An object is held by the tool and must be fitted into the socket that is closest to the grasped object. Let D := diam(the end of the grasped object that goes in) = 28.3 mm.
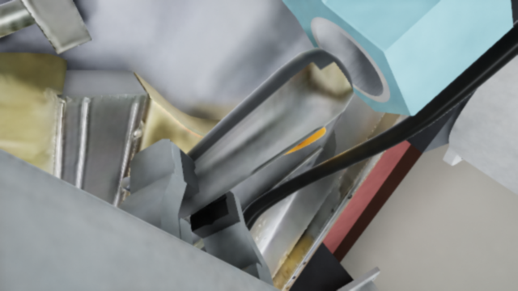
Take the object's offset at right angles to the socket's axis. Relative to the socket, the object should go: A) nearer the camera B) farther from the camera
A

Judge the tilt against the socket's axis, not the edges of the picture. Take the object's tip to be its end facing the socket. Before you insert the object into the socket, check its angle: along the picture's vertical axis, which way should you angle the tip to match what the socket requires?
Up

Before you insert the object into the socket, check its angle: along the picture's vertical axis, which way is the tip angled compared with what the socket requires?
Down

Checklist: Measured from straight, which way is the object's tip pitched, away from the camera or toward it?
The tip is pitched 4.5° toward the camera.

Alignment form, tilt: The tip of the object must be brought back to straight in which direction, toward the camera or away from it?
The tip must be brought back 4.5° away from the camera.

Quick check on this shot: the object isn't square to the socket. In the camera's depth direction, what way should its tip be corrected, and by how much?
Away from the camera, 4.5°
